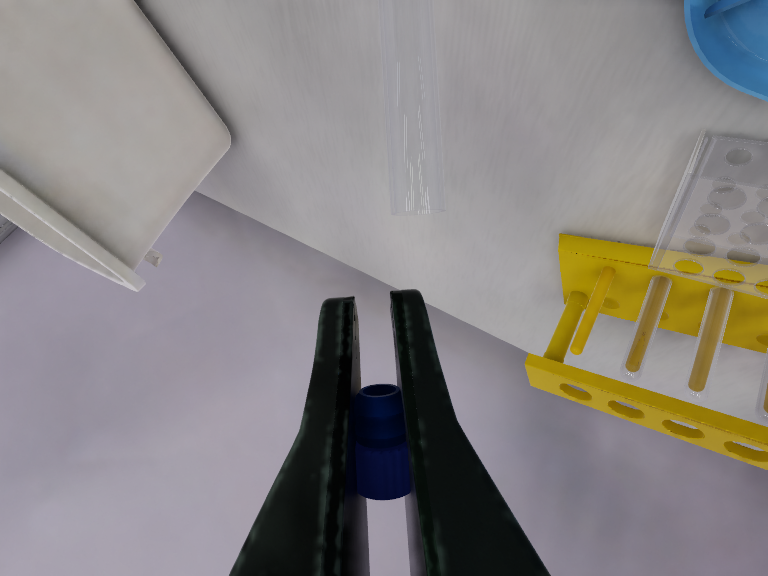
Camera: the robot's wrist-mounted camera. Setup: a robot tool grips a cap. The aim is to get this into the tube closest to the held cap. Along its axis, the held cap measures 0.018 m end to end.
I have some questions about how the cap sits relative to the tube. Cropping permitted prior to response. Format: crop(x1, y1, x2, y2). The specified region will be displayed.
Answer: crop(80, 146, 510, 576)
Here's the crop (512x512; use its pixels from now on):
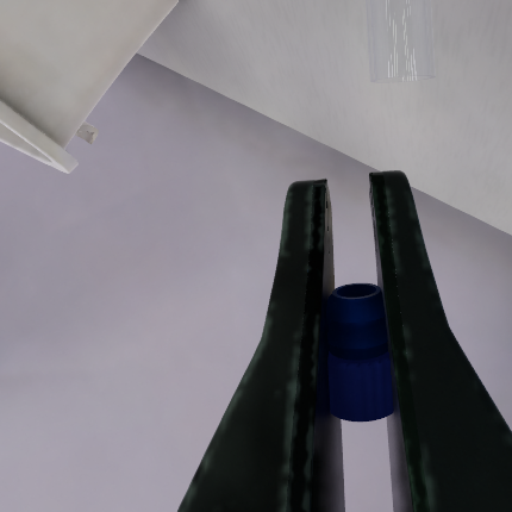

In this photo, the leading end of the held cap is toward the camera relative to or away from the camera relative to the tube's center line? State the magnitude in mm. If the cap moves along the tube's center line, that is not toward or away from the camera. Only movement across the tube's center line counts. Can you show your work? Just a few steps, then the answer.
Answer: Leading end at (356, 290), tube at (402, 79)
Gap along the axis ≈ 33.5 mm
Pushed straight in, it lands at (341, 72)
Its miss has a component of 10.6 px toward the camera
Scale that way ≈ 0.59 px/mm
Offset = 10.6 / 0.59 = 18.0 mm
=> toward, 18.0 mm

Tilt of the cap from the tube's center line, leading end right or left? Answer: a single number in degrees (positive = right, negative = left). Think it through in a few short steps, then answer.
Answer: Leading end at (356, 290)
10 mm back along its center line: (361, 352)
If it were straight, that would be at (360, 353)
The difference has a component of 0.2 px right
At about 6.38 px/mm, that's 0.2 / 6.38 = 0.0 mm
Its rear end leans asin(0.0 / 10) = 0° that way
=> 0

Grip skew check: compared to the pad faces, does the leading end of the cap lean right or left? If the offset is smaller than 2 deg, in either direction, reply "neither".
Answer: neither

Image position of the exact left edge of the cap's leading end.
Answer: (324, 292)

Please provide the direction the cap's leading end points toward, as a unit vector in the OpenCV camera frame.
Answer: [-0.07, -0.99, -0.09]

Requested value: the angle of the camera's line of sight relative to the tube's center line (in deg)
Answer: 85 deg
